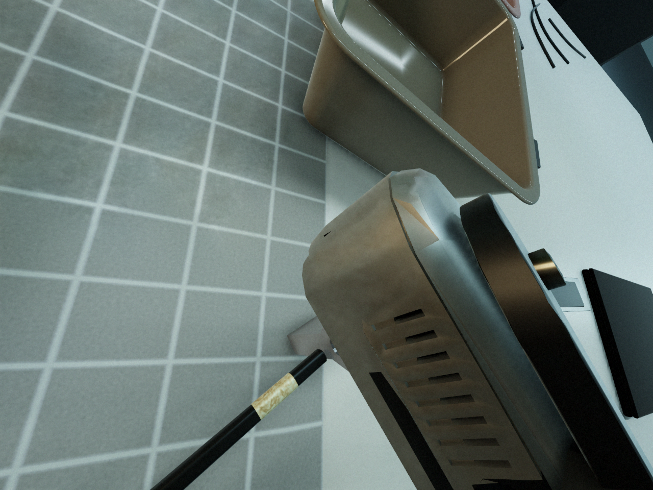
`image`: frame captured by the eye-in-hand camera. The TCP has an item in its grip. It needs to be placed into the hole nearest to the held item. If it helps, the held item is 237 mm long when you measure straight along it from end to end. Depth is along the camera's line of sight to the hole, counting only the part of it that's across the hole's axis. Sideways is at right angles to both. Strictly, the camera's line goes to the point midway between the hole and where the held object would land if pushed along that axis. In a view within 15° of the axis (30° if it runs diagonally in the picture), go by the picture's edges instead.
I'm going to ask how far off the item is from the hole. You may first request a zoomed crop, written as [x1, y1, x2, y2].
[270, 310, 370, 410]
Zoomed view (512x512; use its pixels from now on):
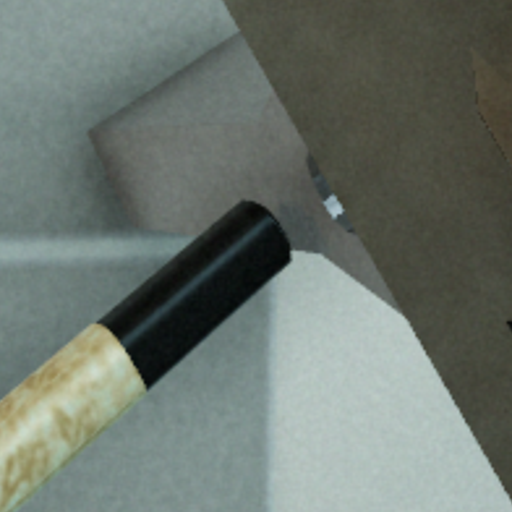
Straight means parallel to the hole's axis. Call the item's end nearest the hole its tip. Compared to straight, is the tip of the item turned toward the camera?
Yes
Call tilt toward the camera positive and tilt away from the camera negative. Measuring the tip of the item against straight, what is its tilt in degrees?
+5°
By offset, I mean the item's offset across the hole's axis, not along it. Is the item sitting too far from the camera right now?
Yes
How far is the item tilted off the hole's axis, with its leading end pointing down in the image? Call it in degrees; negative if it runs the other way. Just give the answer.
-3
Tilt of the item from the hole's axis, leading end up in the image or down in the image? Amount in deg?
up, 3°
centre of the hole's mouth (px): x=343, y=192
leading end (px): x=270, y=226
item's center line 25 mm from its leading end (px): x=66, y=404
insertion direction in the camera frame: [0.74, -0.35, 0.57]
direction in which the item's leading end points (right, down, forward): [0.73, -0.44, 0.51]
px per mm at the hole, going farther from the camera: 4.7
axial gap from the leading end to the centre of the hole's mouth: 4.3 mm
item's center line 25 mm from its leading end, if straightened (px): x=62, y=388
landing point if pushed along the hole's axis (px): x=301, y=202
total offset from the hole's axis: 9.3 mm
